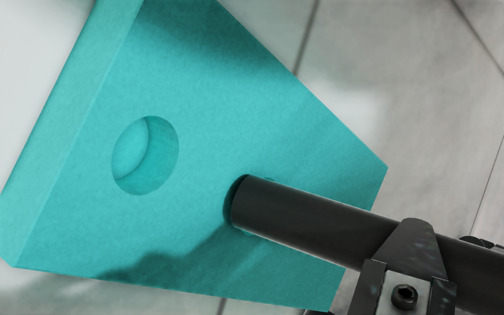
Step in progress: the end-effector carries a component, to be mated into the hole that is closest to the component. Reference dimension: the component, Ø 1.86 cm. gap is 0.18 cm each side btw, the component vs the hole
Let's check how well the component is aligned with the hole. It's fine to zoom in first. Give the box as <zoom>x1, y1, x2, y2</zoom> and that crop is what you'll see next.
<zoom>130, 45, 400, 315</zoom>
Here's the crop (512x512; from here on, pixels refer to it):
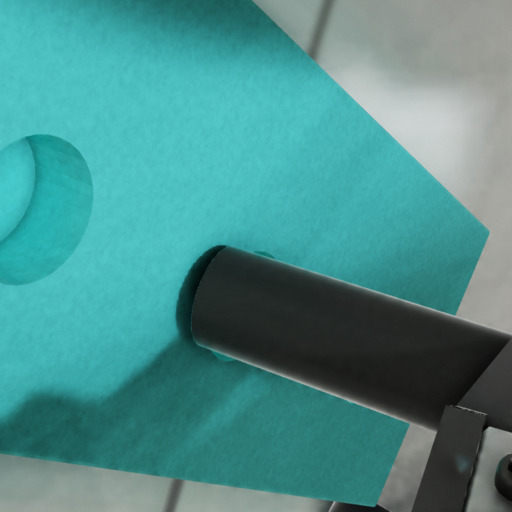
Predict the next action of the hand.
Tilt the component's back end 5 degrees toward the bottom of the picture and 14 degrees toward the viewer, pivoting on its leading end. Shift the component 1.36 cm away from the viewer. Then slide it straight in.
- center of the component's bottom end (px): [217, 296]
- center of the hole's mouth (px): [245, 306]
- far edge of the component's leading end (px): [234, 304]
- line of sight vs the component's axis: 67 degrees
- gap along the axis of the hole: 0.27 cm
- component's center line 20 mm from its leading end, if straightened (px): [305, 335]
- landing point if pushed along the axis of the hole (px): [206, 291]
